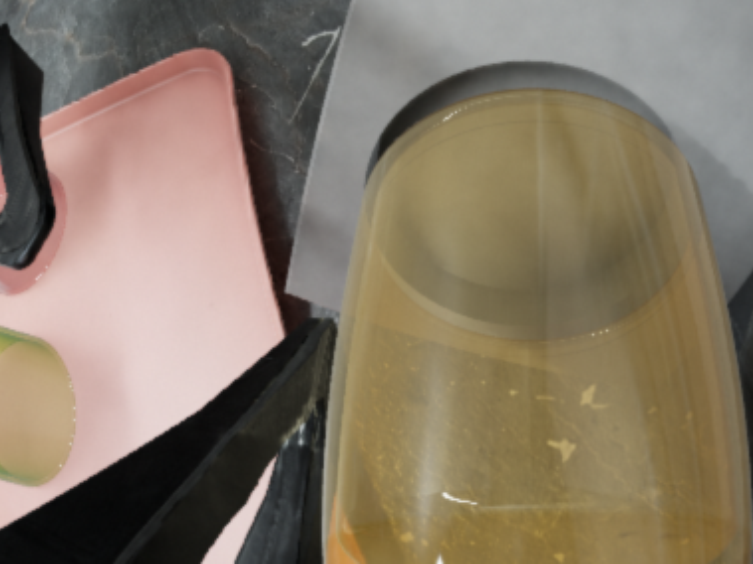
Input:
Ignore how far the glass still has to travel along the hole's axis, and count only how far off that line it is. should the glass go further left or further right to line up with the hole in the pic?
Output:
further left
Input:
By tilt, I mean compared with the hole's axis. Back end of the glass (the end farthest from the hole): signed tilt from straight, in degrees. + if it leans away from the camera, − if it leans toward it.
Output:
3°
